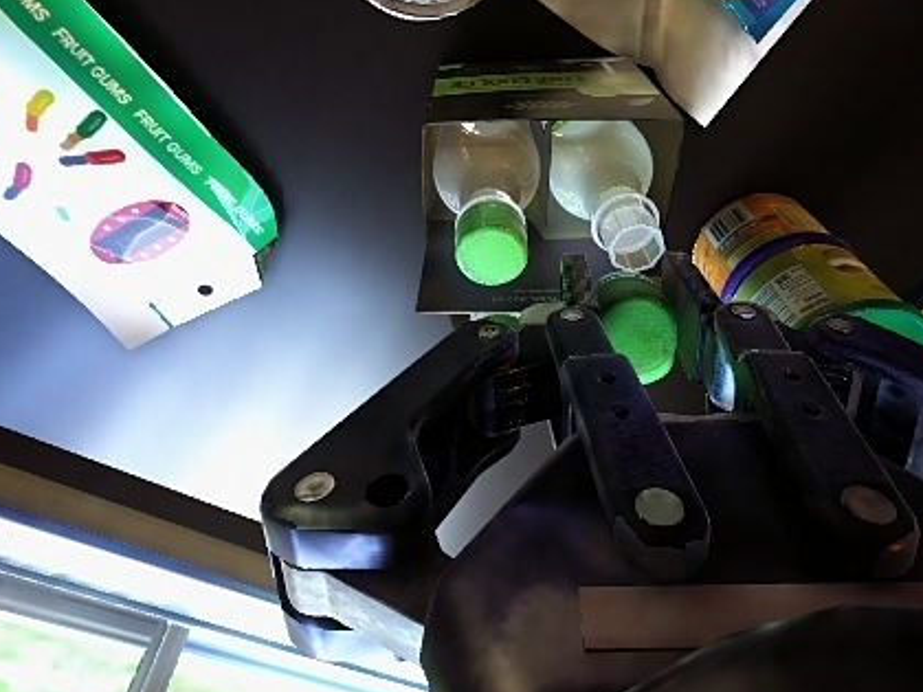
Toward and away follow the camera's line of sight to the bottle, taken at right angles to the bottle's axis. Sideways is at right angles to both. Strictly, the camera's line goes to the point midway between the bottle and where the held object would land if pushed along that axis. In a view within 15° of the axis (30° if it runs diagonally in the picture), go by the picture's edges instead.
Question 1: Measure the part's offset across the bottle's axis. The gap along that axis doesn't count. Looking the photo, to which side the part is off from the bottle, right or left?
Left

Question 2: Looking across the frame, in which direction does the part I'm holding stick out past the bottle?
To the left.

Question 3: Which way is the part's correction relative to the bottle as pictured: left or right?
Right

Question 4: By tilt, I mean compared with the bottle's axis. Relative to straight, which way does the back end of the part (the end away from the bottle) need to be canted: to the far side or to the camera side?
Far side

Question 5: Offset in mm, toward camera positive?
6.3 mm

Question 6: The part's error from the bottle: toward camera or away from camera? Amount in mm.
Toward camera, 6.3 mm.
